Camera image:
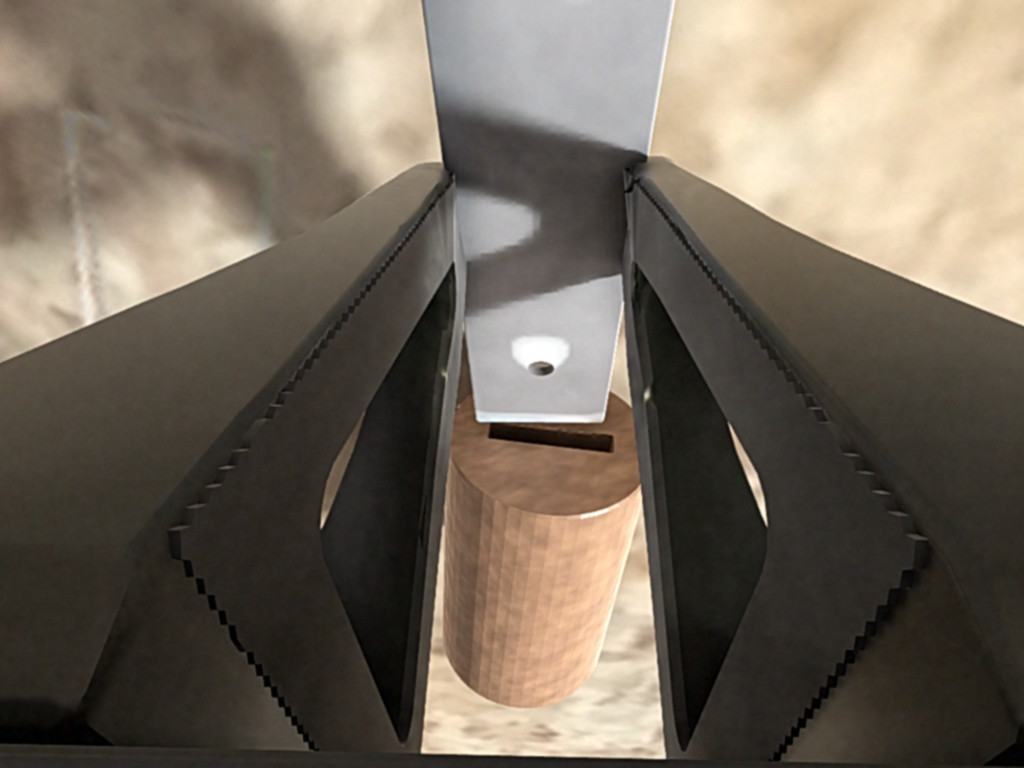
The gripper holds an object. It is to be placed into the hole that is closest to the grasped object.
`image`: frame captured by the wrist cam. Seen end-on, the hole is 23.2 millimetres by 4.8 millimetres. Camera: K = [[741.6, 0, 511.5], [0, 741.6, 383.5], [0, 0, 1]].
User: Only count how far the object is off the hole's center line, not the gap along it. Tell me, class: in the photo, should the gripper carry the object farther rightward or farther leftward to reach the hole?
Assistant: It should carry it farther rightward.

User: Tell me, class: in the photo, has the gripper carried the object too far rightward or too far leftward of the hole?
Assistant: It has carried it too far leftward.

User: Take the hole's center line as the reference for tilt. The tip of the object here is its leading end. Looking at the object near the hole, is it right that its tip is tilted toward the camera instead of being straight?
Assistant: No

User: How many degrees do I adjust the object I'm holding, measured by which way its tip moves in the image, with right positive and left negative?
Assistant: -3°

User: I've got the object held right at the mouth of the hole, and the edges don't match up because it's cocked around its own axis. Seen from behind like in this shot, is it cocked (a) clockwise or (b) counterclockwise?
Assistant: b

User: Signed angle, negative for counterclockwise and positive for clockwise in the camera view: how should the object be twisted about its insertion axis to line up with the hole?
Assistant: 5°
